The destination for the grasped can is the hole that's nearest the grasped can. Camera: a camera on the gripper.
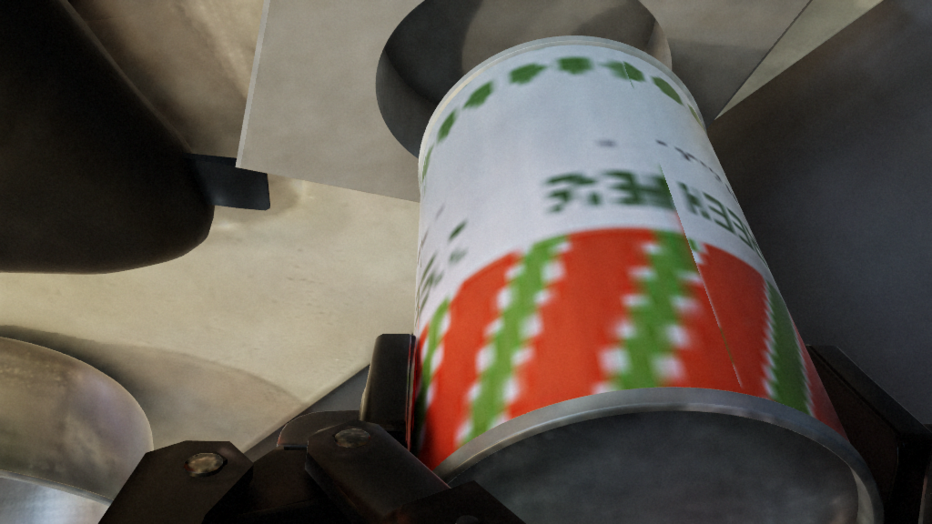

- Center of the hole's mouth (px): (522, 91)
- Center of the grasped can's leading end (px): (561, 170)
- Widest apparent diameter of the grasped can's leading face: 290 px
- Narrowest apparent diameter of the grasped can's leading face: 241 px
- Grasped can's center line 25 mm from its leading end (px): (572, 227)
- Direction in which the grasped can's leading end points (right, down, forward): [-0.01, -0.63, 0.78]
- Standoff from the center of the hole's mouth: 16 mm
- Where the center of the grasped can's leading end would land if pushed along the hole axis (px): (556, 126)
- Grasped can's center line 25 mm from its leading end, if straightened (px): (570, 248)
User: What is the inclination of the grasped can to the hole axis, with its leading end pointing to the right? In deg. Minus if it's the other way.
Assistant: -2
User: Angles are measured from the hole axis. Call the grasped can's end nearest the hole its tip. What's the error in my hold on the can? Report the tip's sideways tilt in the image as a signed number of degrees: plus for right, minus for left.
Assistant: -2°
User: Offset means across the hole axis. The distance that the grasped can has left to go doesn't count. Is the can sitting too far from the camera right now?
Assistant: Yes
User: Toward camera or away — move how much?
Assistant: 14 mm toward the camera.
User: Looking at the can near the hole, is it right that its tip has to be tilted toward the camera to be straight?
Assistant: Yes
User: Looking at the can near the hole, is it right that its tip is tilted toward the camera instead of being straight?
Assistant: No
